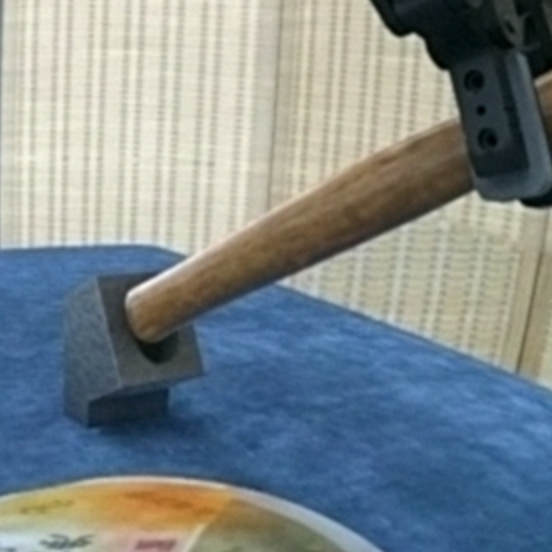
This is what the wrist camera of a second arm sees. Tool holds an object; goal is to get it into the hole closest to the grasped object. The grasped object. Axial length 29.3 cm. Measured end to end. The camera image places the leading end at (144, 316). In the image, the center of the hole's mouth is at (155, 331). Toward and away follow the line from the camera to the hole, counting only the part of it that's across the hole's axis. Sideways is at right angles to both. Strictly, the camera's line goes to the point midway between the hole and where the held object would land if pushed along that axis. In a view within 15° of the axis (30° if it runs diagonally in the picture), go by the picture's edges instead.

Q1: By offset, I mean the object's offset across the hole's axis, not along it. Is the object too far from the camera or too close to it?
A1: Too close to the camera, by 3.8 mm.

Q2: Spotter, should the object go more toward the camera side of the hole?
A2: No

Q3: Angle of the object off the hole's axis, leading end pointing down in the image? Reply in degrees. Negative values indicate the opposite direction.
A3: 1

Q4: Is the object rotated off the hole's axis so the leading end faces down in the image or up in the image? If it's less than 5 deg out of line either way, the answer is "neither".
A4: neither

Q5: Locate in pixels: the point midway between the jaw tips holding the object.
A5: (532, 175)

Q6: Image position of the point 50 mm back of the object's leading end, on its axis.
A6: (205, 282)

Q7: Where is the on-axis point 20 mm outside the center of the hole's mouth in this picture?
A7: (178, 319)

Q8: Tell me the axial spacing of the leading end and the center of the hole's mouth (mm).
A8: 2.9 mm

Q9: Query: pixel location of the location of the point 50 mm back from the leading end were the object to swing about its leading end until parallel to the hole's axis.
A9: (205, 283)

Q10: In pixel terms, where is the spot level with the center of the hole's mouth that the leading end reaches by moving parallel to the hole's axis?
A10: (140, 317)
